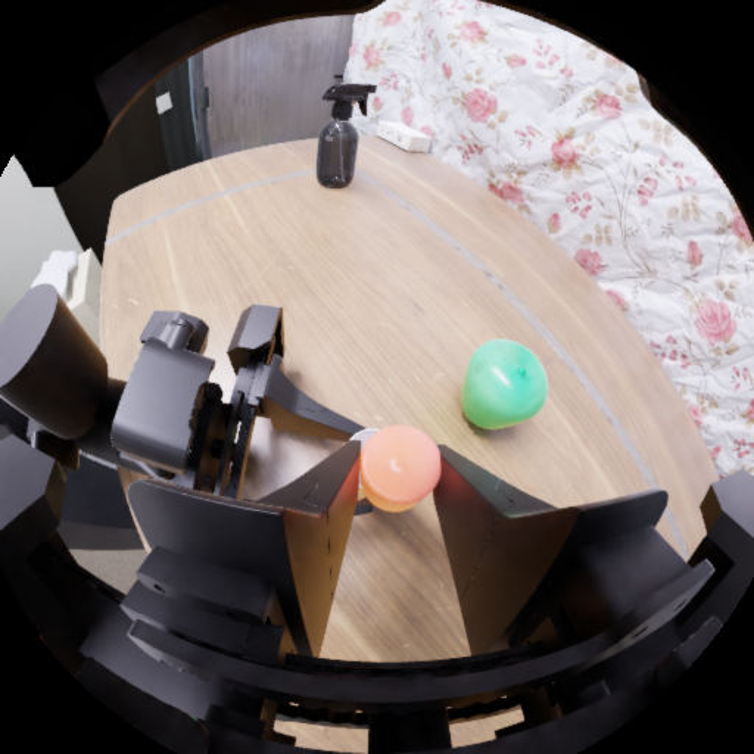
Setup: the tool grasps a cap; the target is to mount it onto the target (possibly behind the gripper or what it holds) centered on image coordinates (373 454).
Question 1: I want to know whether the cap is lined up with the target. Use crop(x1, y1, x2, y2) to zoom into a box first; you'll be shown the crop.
crop(290, 350, 500, 560)
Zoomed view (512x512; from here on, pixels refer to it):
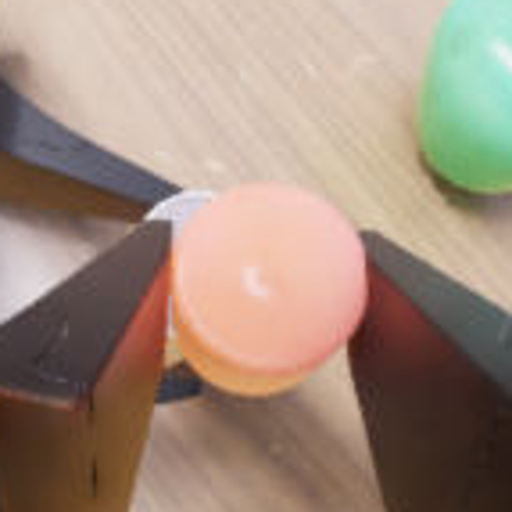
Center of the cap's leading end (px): [254, 313]
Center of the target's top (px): [202, 255]
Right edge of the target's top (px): [269, 257]
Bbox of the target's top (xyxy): [134, 191, 268, 322]
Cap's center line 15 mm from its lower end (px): [264, 291]
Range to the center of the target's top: 13.0 cm
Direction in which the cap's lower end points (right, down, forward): [-0.03, 0.53, 0.85]
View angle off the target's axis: 15.9°
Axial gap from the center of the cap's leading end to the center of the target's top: 10 mm
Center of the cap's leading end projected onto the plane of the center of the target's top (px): [242, 321]
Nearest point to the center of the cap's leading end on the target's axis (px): [211, 241]
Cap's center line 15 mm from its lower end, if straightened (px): [277, 297]
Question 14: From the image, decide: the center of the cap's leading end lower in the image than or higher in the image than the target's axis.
Lower
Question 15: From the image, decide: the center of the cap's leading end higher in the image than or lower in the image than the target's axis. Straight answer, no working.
Lower
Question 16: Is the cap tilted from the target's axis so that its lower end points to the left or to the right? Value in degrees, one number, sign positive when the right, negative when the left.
7.6
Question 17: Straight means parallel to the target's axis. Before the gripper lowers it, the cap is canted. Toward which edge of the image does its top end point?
Left
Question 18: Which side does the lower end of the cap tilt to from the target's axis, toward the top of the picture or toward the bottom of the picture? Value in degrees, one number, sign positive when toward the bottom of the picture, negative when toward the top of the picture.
3.5
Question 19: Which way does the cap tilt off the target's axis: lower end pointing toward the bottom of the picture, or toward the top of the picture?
Down
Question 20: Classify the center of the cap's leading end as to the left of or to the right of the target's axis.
Right
